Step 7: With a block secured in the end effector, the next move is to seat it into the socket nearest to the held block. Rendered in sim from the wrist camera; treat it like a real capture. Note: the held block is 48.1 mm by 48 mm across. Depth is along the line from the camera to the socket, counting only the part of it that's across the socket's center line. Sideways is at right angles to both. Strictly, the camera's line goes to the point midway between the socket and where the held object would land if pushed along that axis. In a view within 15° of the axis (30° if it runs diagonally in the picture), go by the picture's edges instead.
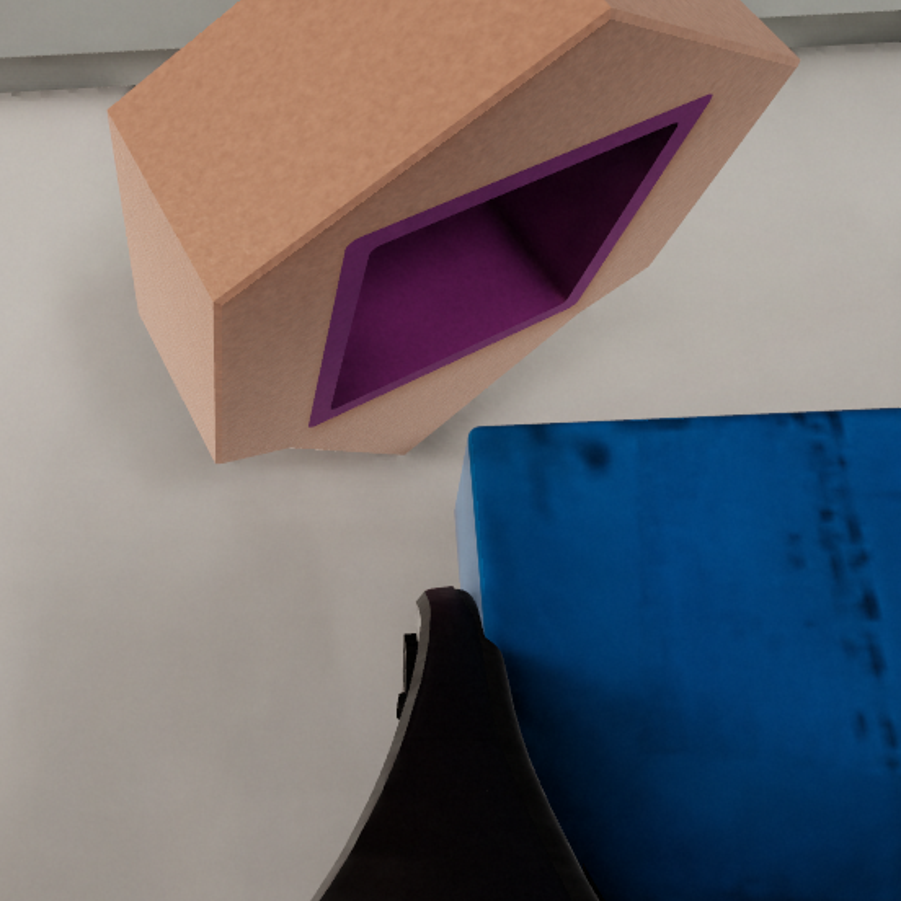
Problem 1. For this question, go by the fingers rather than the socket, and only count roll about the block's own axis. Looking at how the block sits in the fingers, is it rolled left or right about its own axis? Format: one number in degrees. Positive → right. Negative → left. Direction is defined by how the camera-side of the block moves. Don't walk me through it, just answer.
-6
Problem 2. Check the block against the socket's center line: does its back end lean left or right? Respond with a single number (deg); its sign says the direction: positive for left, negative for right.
26
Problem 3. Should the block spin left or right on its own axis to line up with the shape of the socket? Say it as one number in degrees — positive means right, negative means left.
13
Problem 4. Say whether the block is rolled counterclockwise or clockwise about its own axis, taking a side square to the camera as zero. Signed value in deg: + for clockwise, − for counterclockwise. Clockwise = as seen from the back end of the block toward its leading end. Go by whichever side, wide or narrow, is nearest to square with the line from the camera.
14
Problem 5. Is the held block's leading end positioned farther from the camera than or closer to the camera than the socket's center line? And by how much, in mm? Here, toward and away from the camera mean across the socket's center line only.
5 mm closer
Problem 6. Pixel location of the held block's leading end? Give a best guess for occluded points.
(644, 464)
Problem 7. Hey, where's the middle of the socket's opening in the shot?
(486, 281)
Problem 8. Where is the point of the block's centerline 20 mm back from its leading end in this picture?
(668, 622)
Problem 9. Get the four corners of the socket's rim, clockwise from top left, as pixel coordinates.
(370, 249), (681, 119), (565, 302), (329, 411)
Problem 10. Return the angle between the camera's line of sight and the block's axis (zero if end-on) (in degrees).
78
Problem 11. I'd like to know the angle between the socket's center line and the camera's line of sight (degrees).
70
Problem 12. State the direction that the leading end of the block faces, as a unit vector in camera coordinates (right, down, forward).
[-0.01, -0.93, 0.36]
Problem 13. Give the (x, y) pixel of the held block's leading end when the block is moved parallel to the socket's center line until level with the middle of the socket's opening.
(496, 260)
